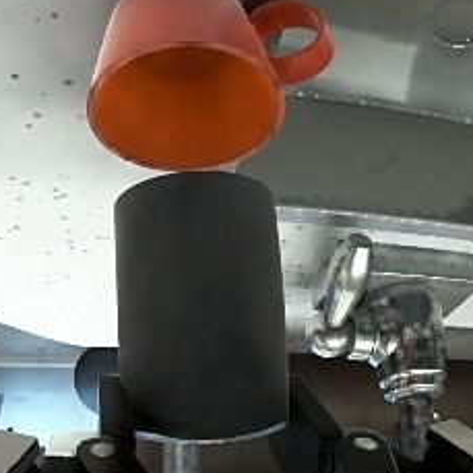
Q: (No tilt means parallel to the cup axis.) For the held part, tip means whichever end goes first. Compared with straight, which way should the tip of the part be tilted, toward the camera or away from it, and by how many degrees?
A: Away from the camera, 11°

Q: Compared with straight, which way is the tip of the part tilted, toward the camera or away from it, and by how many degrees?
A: Toward the camera, 11°

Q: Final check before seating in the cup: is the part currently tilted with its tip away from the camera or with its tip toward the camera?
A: It is tilted with its tip 11° toward the camera.
